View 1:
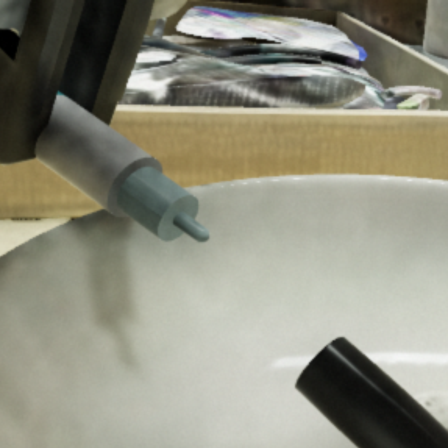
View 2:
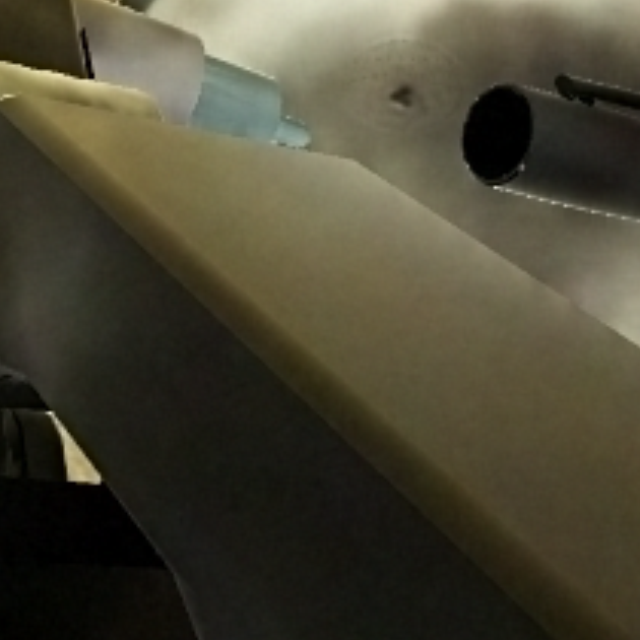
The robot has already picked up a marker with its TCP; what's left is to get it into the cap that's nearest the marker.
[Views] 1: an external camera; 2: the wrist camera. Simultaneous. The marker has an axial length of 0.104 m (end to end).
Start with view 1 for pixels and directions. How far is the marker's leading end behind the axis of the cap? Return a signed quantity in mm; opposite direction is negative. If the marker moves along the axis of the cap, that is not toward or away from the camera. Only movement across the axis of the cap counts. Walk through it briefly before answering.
View 1: leading end at x=207, y=239, cap at x=319, y=361
View 2: leading end at x=308, y=138, cap at x=496, y=133
Let g be the gap along the axis, d the offset away from view 1's camera, and s the offset downward in view 1
s ≈ -2.7 mm
In view 1 it looks 28.3 mm out along the axis: 0.98 g - 0.19 d = 28.3
In view 2 it looks 5.4 mm across the axis (down is positive): -1.0 d - 0.03 s = 5.4
Solving: g = 27.8 mm, d = -5.3 mm
Answer: -5.3

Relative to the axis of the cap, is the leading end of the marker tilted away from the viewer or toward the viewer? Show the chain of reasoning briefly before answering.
Leading end at x=207, y=239
30 mm back along its center line: x=80, y=148
If it were straight, that would be at x=85, y=128
The difference has a component of 9.0 px away from the viewer
At about 3.41 px/mm, that's 9.0 / 3.41 = 2.6 mm
Its back end leans asin(2.6 / 30) = 5° that way, so its leading end points toward the viewer
Answer: Toward

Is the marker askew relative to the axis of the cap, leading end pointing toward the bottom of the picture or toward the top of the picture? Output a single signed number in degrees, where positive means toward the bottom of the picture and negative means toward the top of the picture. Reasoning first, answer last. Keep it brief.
Leading end at x=207, y=239
30 mm back along its center line: x=80, y=148
If it were straight, that would be at x=85, y=128
The difference has a component of 18.5 px toward the bottom of the picture
At about 5.74 px/mm, that's 18.5 / 5.74 = 3.2 mm
Its back end leans asin(3.2 / 30) = 6° that way, so its leading end points toward the top of the picture
Answer: -6
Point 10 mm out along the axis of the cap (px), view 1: x=277, y=324
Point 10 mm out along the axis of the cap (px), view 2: x=432, y=117
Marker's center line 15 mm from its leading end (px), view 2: x=186, y=95
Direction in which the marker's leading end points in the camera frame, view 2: [0.85, 0.33, 0.41]
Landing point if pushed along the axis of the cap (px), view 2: x=500, y=182
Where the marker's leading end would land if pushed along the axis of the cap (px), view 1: x=325, y=346

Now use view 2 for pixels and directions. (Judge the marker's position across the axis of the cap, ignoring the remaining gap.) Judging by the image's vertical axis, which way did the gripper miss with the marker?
Down

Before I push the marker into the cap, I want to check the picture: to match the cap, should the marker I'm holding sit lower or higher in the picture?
higher
